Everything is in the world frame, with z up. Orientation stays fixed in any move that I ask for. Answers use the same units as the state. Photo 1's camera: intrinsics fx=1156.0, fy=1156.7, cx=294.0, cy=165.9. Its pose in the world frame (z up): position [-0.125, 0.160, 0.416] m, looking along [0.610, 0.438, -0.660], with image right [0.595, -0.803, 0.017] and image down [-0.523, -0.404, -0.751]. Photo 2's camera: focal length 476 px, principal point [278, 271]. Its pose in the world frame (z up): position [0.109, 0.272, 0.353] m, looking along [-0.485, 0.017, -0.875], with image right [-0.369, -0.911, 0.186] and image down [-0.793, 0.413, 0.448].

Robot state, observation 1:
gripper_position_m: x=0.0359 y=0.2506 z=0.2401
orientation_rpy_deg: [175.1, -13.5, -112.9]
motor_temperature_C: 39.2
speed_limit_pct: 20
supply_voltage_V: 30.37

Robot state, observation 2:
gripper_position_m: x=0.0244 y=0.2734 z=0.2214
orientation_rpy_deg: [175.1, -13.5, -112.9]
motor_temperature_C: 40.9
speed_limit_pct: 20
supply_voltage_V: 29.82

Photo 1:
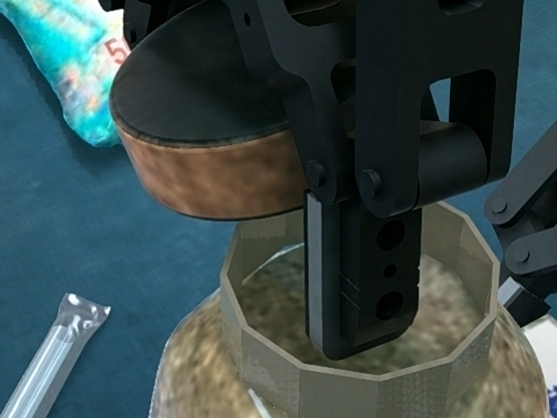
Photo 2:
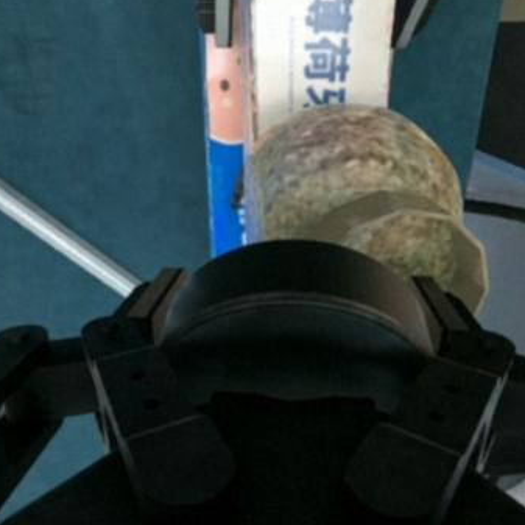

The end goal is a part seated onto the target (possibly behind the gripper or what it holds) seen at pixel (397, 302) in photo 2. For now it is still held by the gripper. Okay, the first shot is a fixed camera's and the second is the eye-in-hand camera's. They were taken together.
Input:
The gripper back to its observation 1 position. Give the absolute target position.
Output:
x=0.0359 y=0.2506 z=0.2401

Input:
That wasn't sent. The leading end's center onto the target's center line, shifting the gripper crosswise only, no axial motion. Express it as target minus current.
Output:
x=-0.0134 y=-0.0317 z=0.0000
